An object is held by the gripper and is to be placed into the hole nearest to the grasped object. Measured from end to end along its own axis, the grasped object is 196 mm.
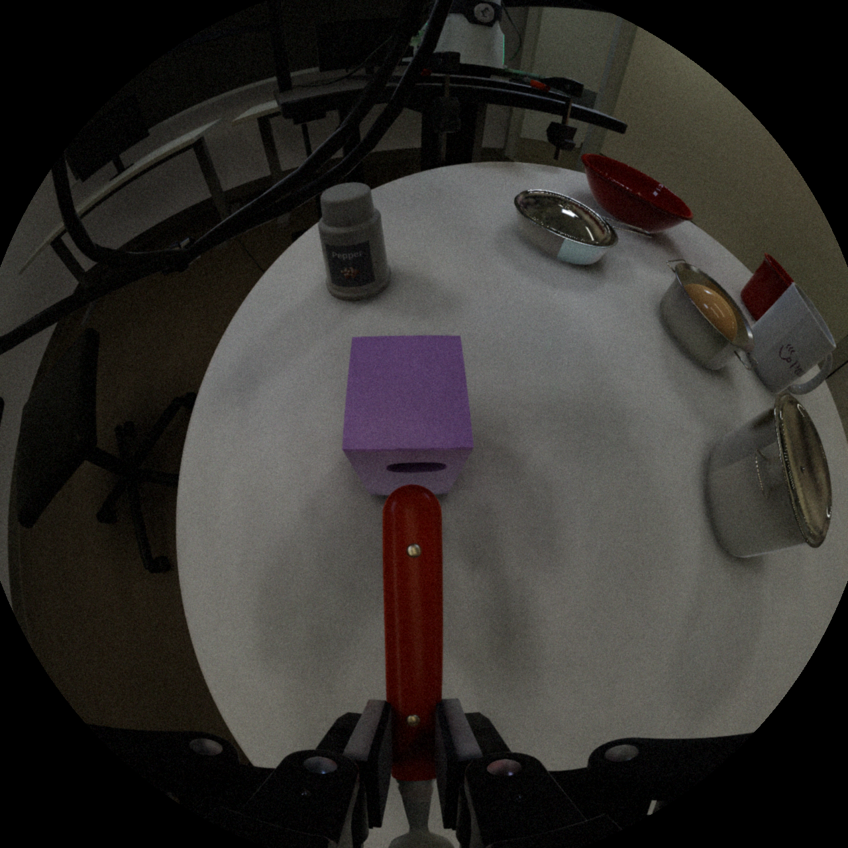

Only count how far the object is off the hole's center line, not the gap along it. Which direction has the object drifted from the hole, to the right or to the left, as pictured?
It has drifted to the left.

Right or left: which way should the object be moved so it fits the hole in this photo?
right

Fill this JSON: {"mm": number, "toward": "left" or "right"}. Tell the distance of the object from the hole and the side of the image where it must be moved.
{"mm": 1.6, "toward": "right"}

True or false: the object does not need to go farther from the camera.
False

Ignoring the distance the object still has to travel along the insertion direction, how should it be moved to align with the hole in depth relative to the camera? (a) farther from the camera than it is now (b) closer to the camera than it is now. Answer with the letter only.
a

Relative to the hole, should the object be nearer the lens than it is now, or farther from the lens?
Farther

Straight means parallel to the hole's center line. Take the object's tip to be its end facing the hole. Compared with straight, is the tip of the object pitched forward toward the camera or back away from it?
The tip is pitched back away from the camera.

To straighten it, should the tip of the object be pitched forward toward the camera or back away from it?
The tip should be pitched forward toward the camera.
